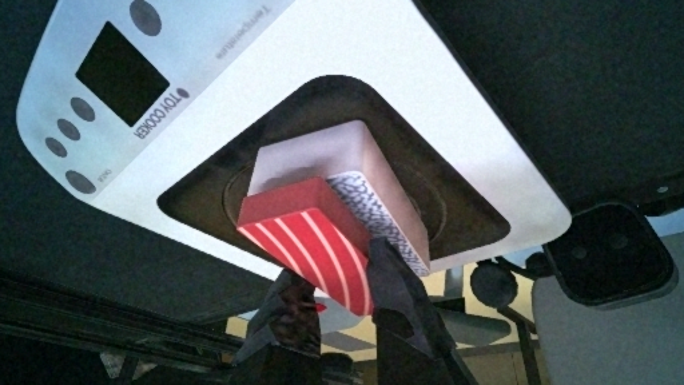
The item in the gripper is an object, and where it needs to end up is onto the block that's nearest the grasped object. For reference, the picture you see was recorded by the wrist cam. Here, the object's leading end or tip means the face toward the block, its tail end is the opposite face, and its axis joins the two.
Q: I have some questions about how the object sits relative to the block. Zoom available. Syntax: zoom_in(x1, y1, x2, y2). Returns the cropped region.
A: zoom_in(100, 35, 450, 385)
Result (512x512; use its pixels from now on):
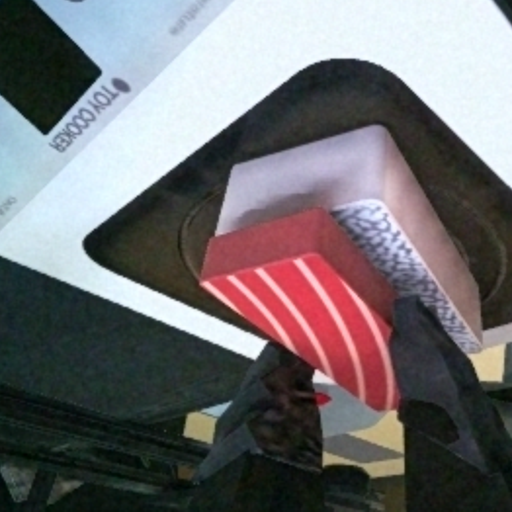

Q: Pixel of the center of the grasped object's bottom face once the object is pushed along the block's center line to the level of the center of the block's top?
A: (357, 299)

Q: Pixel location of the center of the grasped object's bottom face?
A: (356, 311)

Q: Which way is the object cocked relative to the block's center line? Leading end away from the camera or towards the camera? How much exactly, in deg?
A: 1° away

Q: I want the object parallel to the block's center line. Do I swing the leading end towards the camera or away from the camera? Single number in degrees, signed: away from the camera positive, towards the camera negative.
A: -1

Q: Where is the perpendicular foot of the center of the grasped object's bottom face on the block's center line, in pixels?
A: (366, 317)

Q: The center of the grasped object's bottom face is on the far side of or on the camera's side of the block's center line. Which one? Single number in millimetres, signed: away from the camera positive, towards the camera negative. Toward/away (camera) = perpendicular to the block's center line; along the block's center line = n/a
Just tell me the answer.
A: -2.4

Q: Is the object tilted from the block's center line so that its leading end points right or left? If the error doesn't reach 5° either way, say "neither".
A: neither

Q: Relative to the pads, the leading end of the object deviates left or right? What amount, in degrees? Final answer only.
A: 4° right

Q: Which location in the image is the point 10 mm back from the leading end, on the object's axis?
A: (354, 352)

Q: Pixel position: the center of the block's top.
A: (367, 304)

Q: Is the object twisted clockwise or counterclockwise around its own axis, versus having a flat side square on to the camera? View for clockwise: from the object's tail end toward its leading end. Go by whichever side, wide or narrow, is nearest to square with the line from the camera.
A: counterclockwise

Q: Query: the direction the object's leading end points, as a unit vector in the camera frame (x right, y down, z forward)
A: [0.05, -0.81, 0.59]

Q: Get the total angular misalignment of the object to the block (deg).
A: 1
